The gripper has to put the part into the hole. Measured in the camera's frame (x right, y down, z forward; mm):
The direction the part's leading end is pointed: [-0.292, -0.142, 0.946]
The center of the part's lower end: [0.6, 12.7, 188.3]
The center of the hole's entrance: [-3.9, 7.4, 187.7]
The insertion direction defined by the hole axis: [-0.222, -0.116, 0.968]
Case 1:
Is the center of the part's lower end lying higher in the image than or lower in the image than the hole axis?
lower
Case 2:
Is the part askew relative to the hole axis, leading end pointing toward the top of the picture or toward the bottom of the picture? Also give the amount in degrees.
up, 2 degrees
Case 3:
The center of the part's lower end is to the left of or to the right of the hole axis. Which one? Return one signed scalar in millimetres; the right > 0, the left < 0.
+4.4
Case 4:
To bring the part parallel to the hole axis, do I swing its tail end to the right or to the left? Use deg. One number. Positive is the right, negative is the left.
-4
